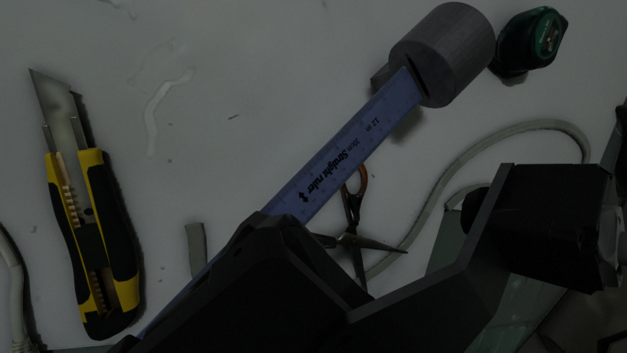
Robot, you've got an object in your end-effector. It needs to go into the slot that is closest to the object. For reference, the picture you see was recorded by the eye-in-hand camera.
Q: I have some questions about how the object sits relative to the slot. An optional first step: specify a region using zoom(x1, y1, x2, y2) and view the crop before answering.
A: zoom(300, 30, 460, 190)
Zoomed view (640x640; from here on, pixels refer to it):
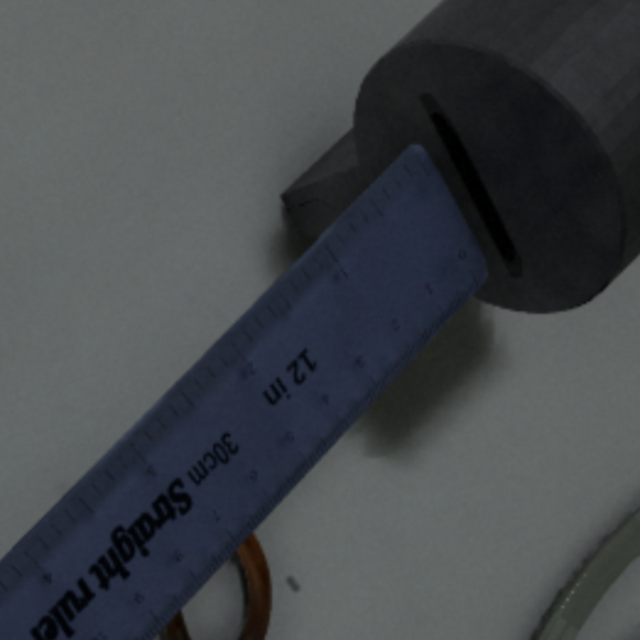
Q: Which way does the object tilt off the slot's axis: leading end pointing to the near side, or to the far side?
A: far side
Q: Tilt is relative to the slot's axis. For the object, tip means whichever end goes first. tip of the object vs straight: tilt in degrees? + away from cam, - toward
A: +5°
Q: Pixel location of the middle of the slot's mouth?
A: (476, 189)
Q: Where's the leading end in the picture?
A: (456, 207)
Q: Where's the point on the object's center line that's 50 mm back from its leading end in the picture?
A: (286, 385)
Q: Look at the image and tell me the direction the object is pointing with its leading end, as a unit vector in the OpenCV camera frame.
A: [0.68, -0.71, 0.19]
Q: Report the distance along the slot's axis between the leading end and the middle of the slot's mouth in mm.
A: 4 mm
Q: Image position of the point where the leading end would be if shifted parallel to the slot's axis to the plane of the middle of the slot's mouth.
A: (472, 192)
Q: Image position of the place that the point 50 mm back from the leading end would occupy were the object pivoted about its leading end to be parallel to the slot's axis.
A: (272, 385)
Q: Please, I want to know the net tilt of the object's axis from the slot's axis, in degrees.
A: 5 degrees
